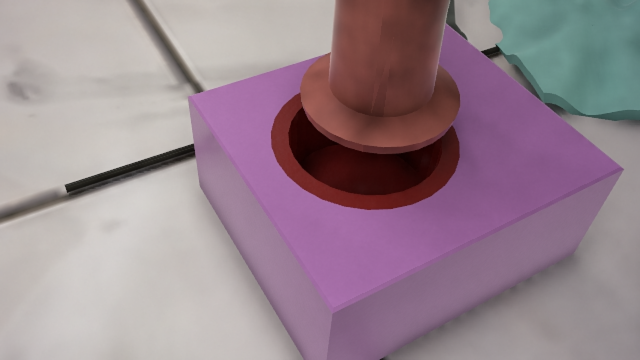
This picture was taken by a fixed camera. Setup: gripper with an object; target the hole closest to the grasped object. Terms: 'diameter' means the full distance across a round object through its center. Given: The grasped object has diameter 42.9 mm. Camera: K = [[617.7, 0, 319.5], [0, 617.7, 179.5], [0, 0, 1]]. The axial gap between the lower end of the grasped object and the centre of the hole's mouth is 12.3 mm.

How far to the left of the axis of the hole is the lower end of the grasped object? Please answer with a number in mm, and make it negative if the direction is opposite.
-2.1

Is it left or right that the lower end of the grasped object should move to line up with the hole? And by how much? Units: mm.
left, 2.1 mm

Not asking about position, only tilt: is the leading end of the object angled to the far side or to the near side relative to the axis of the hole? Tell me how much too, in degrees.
far side, 1°

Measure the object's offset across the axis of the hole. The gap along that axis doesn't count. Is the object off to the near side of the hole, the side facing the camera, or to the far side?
far

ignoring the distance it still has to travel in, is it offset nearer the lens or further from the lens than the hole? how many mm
further from the lens, 2.6 mm

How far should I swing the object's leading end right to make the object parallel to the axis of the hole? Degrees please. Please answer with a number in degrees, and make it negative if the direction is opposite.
-1

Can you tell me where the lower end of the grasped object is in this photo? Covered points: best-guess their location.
(378, 99)

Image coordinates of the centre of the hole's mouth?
(365, 137)

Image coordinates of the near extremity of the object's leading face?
(371, 153)

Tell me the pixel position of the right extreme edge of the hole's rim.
(442, 148)

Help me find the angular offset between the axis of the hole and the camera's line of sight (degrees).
47°

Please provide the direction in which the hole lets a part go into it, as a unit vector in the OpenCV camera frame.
[-0.05, 0.68, 0.73]

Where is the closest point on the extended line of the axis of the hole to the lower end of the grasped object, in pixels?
(370, 104)

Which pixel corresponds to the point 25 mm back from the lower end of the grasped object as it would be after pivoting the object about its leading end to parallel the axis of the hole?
(391, 20)

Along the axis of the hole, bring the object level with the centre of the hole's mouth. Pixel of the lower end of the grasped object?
(373, 132)
